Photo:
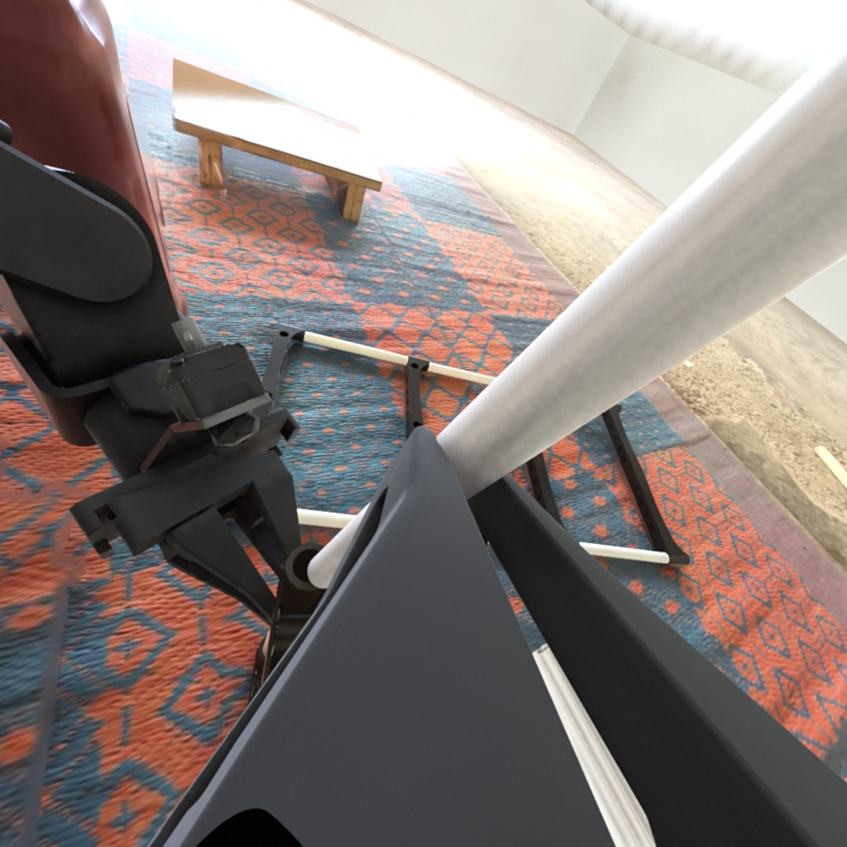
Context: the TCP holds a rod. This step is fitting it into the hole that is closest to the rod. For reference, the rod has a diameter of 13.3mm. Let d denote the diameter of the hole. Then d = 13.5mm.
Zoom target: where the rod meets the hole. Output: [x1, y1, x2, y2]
[260, 520, 370, 630]
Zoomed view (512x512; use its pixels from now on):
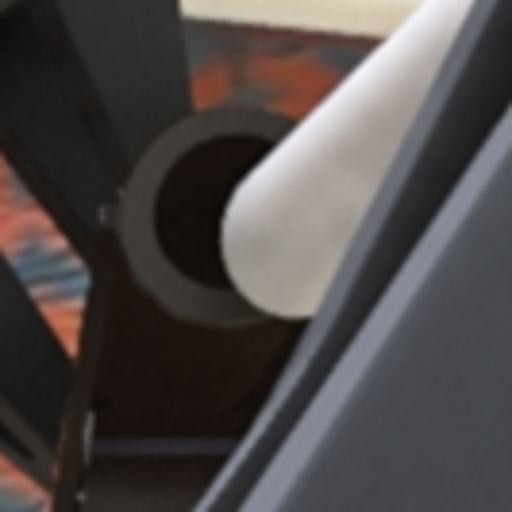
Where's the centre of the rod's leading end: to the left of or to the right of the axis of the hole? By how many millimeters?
6 mm right
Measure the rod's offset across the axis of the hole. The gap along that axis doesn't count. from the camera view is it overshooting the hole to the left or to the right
to the right
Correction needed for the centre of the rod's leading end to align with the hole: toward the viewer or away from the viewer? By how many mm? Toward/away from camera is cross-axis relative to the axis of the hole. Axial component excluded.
1 mm away
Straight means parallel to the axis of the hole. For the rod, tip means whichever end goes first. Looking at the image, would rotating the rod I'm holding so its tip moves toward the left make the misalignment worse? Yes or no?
Yes
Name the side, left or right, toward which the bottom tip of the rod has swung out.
left
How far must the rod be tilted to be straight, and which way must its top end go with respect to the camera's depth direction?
5.0 degrees, top end away from the camera
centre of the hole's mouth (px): [233, 209]
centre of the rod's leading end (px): [301, 233]
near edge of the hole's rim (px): [195, 284]
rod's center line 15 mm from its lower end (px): [348, 196]
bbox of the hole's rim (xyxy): [153, 133, 310, 290]
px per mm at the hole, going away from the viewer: 11.8
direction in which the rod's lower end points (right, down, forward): [-0.45, 0.49, 0.75]
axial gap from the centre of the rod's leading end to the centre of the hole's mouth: 3 mm
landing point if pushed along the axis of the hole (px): [295, 244]
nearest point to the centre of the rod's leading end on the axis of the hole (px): [238, 198]
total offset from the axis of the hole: 6 mm
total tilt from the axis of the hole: 8.5°
